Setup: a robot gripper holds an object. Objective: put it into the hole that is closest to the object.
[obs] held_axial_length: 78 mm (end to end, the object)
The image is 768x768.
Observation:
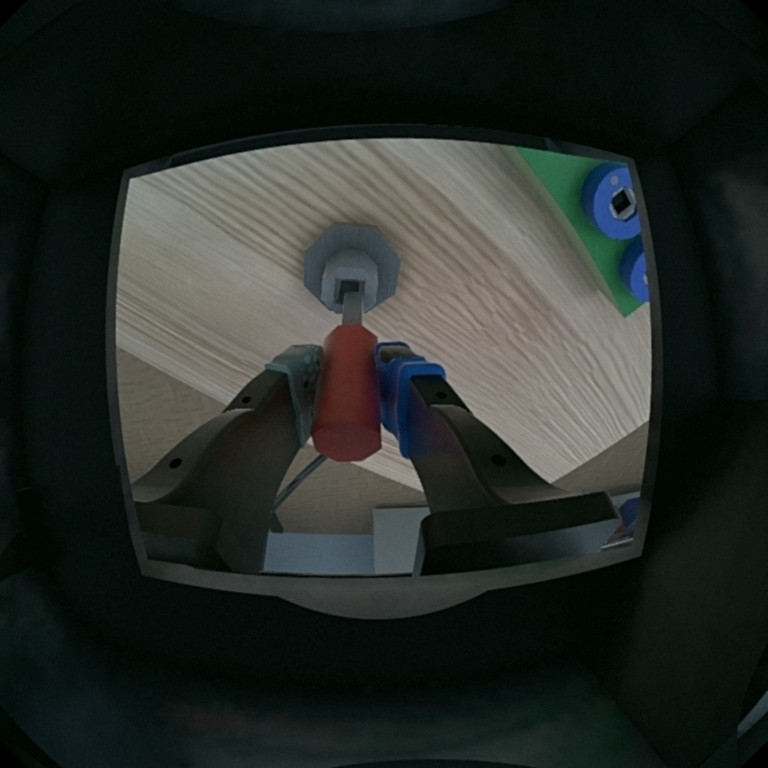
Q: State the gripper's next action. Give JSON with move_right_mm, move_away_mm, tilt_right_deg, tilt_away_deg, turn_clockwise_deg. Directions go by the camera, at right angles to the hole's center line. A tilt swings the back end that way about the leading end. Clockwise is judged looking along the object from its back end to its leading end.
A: {"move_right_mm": -2.5, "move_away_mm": -1.5, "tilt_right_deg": 0, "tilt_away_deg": 0, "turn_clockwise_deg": 9}
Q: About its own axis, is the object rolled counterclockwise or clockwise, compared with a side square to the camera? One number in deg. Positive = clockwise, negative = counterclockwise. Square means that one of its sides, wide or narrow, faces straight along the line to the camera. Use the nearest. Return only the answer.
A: -7
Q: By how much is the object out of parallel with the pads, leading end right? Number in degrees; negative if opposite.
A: 0
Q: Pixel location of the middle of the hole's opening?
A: (349, 292)
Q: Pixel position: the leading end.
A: (354, 297)
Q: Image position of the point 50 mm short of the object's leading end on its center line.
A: (349, 375)
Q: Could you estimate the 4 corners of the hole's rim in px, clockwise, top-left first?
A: (336, 278), (364, 281), (361, 305), (334, 302)
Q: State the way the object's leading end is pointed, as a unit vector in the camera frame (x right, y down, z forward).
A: [-0.04, -0.69, 0.73]
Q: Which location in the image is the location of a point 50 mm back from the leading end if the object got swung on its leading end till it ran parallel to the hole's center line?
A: (349, 374)
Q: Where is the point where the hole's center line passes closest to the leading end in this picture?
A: (348, 294)
